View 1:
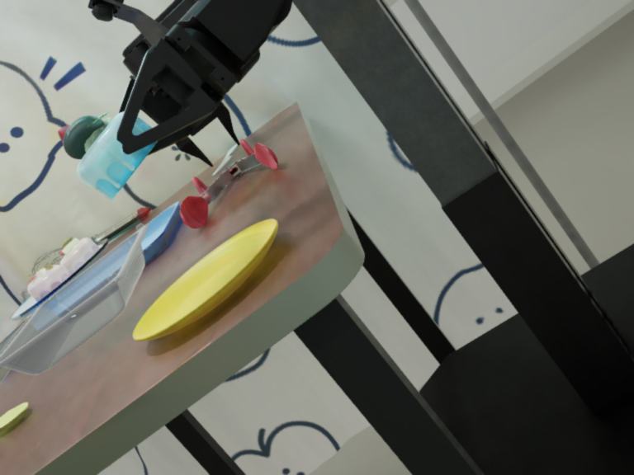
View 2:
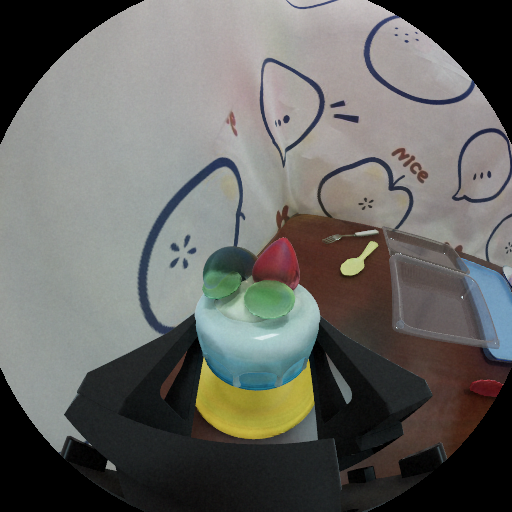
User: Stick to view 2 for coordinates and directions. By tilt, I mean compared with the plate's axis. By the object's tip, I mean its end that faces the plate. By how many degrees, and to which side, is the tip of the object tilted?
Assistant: 7° to the left
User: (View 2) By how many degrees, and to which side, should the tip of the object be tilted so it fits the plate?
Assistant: 7° to the right
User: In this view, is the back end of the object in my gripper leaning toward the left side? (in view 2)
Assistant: No
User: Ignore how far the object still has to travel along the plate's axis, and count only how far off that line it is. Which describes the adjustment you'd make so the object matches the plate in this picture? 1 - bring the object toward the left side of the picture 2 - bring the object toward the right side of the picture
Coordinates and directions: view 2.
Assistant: 1
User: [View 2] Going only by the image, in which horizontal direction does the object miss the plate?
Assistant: Rightward
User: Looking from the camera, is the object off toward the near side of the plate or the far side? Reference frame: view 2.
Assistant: Near side
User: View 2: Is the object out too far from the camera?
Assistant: No
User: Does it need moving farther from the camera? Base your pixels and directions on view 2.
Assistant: Yes.
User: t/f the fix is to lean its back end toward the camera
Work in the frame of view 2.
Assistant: true
